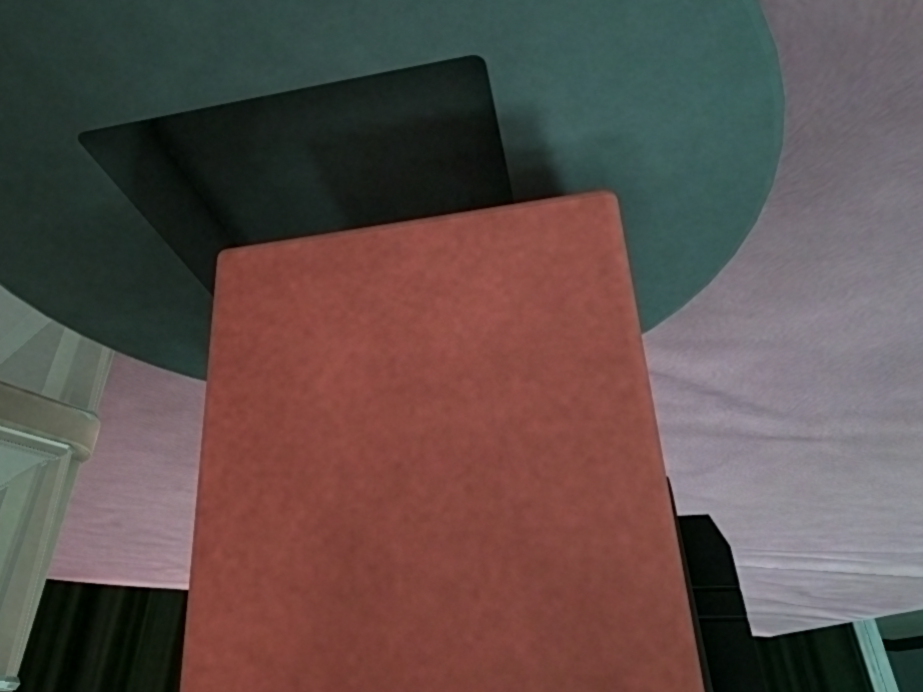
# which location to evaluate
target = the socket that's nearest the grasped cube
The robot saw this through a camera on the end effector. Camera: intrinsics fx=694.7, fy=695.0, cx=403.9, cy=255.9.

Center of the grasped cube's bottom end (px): (446, 291)
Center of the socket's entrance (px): (337, 232)
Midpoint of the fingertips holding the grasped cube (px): (458, 516)
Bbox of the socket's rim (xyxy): [70, 52, 535, 339]
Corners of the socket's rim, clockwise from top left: (70, 133), (484, 52), (535, 306), (250, 339)
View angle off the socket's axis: 52°
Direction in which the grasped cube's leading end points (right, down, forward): [-0.03, -0.91, 0.41]
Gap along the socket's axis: 0.010 m
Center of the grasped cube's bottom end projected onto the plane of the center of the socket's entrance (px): (446, 254)

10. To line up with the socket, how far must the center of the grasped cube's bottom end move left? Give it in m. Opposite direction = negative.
0.024

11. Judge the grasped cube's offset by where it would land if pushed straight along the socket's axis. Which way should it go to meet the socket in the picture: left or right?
Left

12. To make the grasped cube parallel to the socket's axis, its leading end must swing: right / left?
Right

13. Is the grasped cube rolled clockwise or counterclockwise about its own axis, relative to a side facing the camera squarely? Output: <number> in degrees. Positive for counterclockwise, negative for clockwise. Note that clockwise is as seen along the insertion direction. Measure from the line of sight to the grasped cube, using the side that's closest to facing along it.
12

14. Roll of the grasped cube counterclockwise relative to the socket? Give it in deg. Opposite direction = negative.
1

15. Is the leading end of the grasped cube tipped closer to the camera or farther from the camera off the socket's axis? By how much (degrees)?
Closer, 12°

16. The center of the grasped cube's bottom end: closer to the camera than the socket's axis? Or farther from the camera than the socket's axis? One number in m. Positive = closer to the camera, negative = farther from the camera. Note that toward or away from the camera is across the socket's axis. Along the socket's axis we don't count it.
-0.006

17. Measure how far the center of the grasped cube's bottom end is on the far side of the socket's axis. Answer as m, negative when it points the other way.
0.006
